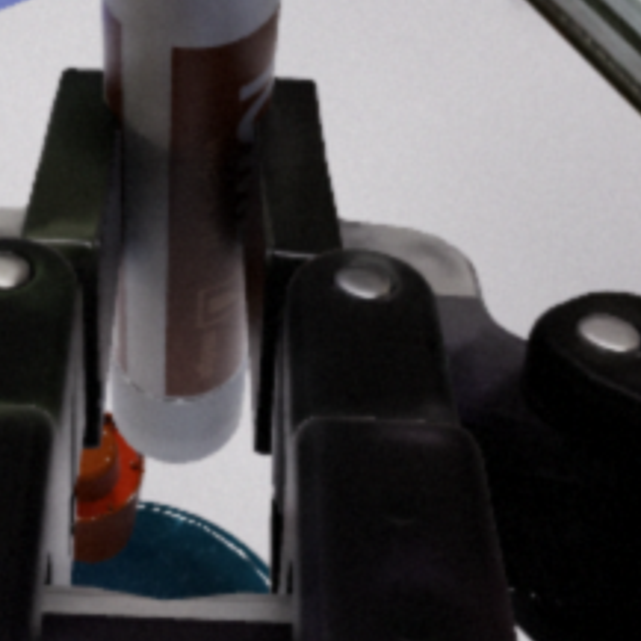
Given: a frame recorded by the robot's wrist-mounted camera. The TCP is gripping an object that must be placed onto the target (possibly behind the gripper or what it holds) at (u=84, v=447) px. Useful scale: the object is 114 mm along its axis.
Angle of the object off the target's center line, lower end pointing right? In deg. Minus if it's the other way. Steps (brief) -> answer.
Lower end at [176, 403]
50 mm back along its center line: [184, 179]
If it were straight, that would be at [176, 189]
The difference has a component of 9.0 px right
At about 8.94 px/mm, that's 9.0 / 8.94 = 1.0 mm
Its upper end leans asin(1.0 / 50) = 1° that way, so its lower end points left
So: -1
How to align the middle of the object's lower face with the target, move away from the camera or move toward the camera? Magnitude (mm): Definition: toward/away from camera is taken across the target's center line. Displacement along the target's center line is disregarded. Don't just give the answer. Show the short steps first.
Lower end at [176, 403], target at [84, 447]
Gap along the axis ≈ 30.7 mm
Pushed straight on, it lands at [177, 498]
Its miss has a component of 57.6 px toward the camera
Scale that way ≈ 6.2 px/mm
Offset = 57.6 / 6.2 = 9.3 mm
So: away, 9.3 mm
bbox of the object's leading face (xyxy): [111, 345, 243, 464]
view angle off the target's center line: 26°
